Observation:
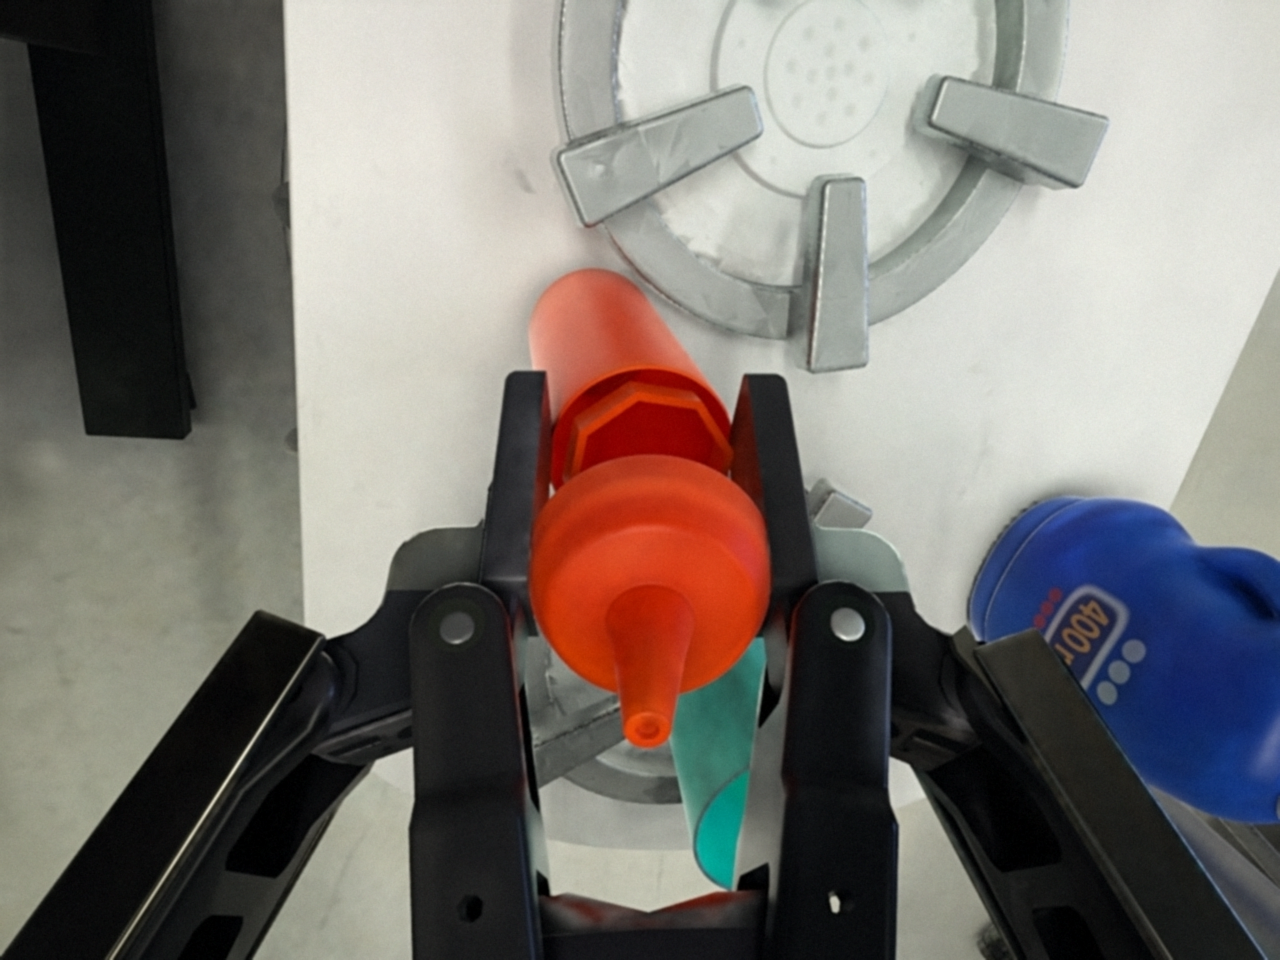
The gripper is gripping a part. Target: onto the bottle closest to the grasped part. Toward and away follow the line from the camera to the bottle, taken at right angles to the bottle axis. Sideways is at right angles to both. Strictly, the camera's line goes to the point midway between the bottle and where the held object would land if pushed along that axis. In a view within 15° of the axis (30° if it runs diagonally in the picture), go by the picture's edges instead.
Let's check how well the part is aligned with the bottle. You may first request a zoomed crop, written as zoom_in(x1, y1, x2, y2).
zoom_in(370, 360, 900, 890)
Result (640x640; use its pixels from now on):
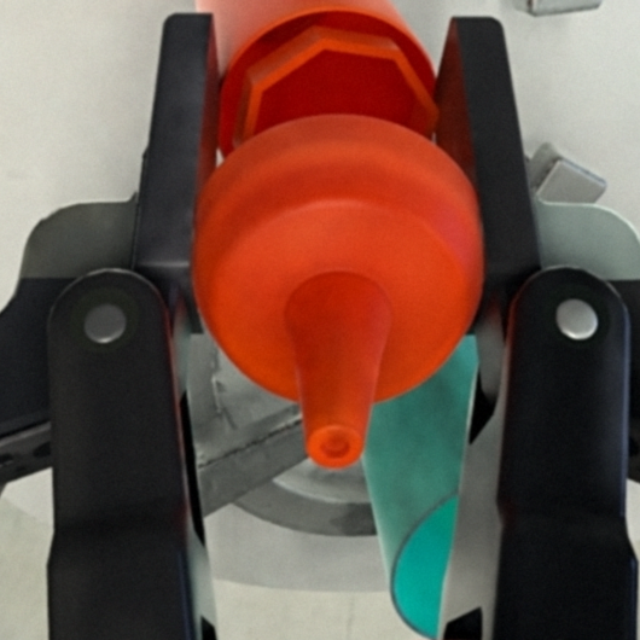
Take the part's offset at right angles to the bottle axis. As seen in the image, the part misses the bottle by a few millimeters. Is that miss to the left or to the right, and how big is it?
To the left, 6.8 mm
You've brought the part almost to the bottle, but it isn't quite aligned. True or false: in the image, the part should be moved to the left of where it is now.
False
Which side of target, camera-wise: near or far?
Far.
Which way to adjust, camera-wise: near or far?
Near.
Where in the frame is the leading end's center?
x=337, y=246
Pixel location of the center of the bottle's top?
x=340, y=136
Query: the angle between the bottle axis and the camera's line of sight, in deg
27
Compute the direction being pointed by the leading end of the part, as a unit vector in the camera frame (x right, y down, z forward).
[-0.02, -0.42, 0.91]
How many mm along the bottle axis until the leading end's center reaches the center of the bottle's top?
22.4 mm
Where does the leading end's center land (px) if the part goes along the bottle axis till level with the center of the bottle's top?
x=302, y=168
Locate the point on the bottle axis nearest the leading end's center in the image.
x=382, y=209
